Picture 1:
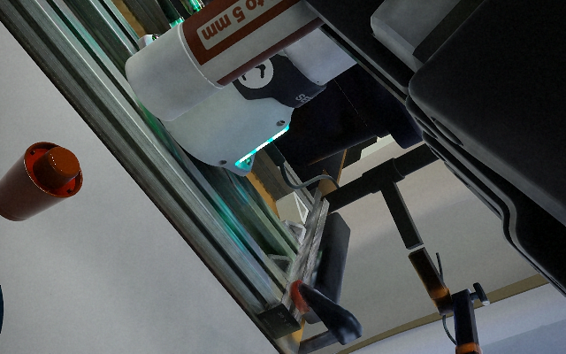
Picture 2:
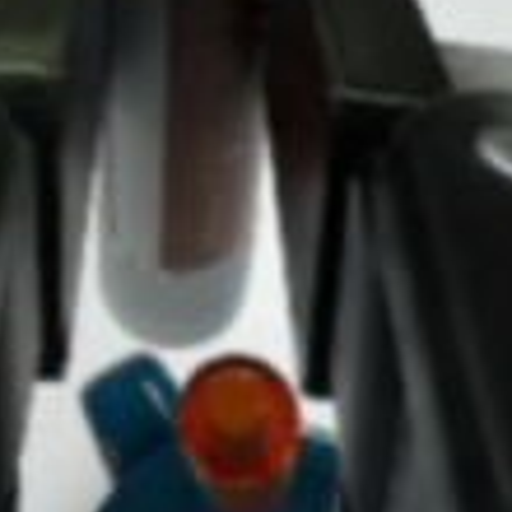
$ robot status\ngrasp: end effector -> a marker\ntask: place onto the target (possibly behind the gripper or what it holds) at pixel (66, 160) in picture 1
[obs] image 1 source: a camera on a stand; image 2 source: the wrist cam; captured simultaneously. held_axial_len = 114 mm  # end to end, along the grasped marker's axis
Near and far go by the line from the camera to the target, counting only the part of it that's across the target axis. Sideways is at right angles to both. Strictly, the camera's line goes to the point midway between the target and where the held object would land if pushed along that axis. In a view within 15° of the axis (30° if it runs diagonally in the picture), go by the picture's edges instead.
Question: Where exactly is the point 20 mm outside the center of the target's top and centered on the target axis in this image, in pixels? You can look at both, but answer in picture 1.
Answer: (109, 127)

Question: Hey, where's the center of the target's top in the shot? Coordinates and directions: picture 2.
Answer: (234, 401)

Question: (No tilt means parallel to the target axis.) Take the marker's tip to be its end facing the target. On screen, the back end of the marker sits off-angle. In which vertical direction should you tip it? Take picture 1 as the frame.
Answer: Up

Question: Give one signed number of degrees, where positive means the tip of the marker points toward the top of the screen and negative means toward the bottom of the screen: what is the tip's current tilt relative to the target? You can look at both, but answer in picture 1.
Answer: 4

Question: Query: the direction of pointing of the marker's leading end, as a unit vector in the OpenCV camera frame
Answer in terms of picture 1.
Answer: [-0.84, 0.45, 0.30]

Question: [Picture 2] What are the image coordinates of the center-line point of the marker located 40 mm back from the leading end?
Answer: (184, 63)

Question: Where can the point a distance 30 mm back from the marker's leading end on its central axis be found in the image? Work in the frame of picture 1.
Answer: (249, 24)

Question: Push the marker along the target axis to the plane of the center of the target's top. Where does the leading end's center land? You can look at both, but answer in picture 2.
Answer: (200, 417)

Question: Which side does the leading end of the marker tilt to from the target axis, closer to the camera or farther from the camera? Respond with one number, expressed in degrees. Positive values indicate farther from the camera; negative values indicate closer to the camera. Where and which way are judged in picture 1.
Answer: -6

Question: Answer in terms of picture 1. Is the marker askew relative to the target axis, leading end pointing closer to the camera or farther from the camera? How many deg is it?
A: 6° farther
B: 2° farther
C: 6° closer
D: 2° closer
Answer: C

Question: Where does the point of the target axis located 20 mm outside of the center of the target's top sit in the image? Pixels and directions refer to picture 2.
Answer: (225, 338)

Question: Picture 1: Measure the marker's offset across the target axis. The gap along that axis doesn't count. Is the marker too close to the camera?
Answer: Yes.

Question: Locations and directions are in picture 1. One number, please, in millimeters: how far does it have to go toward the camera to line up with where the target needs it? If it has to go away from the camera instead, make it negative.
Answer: -5 mm

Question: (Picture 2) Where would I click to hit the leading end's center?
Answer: (172, 275)

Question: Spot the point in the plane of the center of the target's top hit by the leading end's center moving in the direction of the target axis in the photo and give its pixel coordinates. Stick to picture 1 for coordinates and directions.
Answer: (53, 166)

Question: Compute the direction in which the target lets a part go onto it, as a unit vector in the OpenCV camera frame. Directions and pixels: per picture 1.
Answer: [-0.79, 0.45, 0.41]

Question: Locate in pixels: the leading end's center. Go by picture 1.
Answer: (151, 90)

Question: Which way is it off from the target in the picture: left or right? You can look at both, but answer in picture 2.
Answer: Left

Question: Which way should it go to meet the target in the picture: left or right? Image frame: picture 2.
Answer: Right

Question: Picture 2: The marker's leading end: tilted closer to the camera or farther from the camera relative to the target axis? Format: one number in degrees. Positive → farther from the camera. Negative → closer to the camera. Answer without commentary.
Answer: 1

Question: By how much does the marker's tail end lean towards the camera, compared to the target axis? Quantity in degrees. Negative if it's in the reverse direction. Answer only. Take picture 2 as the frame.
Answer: 1

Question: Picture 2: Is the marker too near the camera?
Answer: Yes

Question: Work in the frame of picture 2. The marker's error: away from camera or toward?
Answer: Toward the camera.
